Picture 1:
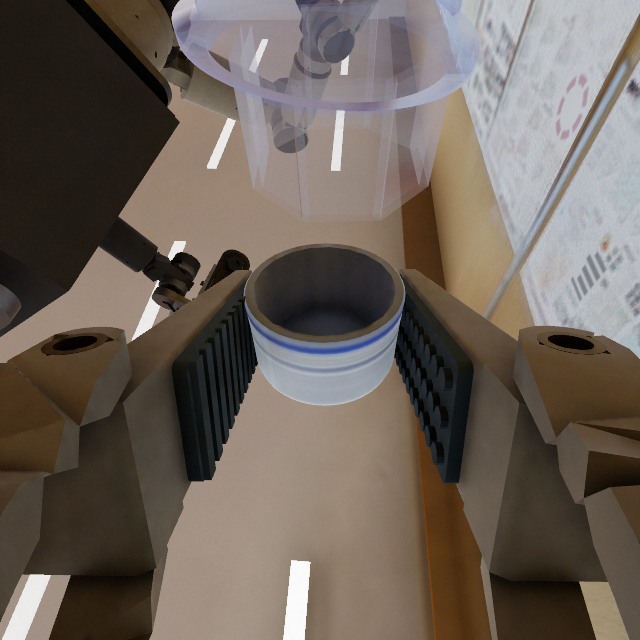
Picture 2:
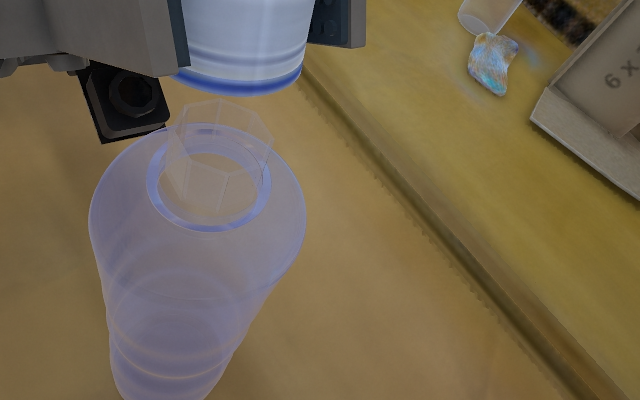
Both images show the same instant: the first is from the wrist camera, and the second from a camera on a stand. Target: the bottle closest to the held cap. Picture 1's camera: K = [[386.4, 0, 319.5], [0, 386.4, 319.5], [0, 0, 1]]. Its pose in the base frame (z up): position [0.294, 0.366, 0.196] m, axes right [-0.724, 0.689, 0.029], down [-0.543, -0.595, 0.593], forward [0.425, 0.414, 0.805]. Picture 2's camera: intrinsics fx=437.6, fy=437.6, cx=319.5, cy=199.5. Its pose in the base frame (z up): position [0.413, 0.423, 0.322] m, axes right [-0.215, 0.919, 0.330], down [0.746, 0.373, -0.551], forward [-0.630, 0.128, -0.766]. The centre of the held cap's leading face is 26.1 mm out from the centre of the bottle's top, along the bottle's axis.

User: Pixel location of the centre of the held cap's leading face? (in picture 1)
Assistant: (324, 285)
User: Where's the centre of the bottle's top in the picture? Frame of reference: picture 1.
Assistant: (340, 167)
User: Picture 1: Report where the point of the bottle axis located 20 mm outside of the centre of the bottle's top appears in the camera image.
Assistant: (339, 257)
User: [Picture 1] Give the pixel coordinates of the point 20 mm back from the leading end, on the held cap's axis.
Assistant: (325, 349)
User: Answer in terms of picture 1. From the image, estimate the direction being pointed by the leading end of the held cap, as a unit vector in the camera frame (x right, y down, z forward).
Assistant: [-0.02, -0.73, -0.68]
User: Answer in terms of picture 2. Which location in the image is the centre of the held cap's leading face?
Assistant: (227, 53)
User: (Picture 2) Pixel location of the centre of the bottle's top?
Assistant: (224, 135)
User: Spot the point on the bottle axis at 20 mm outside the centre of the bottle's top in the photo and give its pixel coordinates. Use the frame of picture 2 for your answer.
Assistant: (238, 79)
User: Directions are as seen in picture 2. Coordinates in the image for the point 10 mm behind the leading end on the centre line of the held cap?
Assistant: (230, 9)
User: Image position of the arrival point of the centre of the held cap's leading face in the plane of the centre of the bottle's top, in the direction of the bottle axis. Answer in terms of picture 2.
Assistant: (210, 132)
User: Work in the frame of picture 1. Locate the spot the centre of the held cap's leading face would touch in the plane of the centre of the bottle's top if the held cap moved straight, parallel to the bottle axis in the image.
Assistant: (320, 174)
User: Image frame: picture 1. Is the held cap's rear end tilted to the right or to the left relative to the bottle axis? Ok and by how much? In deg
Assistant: Left, 0.2°
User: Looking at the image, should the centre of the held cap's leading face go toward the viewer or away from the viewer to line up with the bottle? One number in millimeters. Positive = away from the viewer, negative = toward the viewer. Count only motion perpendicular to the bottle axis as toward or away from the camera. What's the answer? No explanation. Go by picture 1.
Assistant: 2.0
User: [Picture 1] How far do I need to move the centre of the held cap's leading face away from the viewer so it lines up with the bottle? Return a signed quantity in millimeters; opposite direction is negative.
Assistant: 2.0
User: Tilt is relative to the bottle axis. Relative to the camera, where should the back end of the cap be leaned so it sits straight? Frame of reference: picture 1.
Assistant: Away from the camera
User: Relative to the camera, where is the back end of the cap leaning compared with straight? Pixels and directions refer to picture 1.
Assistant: Toward the camera
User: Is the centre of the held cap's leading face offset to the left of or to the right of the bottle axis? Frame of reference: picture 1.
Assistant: Left
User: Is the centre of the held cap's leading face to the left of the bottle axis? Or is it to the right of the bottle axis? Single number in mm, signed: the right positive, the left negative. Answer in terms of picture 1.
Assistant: -3.1
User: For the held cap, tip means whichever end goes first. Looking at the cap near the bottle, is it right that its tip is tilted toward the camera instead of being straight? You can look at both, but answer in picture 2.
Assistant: Yes
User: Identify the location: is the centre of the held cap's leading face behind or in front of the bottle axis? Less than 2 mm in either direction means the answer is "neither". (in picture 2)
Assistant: neither
